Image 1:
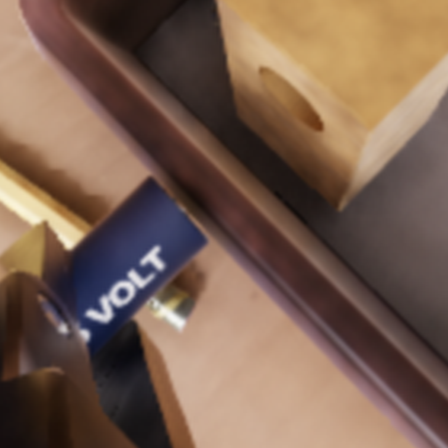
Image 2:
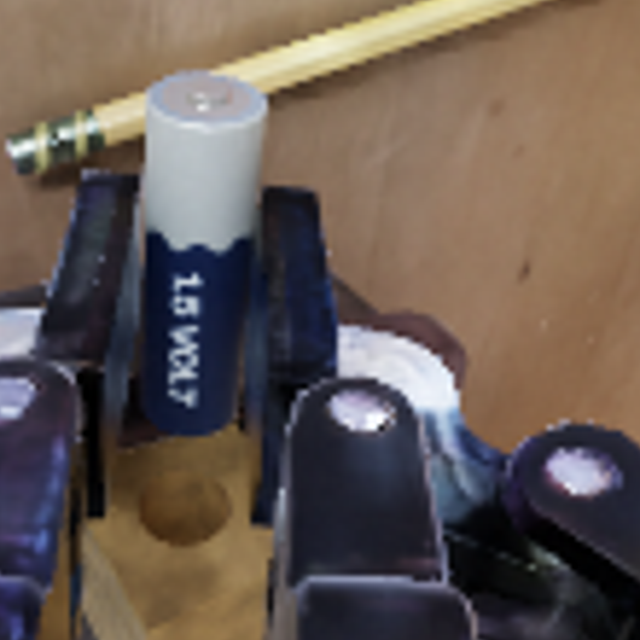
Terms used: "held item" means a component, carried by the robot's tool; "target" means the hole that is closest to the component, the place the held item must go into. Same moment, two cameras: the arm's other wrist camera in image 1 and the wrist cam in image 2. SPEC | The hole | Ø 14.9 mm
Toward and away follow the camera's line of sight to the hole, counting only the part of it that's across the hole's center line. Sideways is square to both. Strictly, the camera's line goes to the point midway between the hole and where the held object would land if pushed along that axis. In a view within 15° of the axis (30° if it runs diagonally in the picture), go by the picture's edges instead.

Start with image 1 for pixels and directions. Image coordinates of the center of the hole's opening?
x=290, y=98
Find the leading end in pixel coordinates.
x=180, y=207
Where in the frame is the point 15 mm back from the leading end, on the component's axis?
x=110, y=273
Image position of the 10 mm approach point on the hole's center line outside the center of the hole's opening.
x=248, y=139
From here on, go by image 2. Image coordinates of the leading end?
x=191, y=403
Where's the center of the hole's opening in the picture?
x=184, y=506
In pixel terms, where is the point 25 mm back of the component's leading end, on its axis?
x=198, y=264
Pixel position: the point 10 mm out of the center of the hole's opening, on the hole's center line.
x=186, y=466
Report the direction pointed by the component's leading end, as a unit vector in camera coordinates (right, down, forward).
[-0.11, 0.81, 0.57]
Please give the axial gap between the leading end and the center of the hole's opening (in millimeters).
26
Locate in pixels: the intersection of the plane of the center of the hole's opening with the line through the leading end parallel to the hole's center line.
x=186, y=514
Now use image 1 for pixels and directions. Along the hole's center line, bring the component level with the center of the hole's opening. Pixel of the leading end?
x=292, y=97
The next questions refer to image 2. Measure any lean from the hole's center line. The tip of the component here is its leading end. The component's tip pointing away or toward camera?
toward
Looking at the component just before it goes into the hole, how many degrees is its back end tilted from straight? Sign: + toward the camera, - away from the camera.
-2.3°
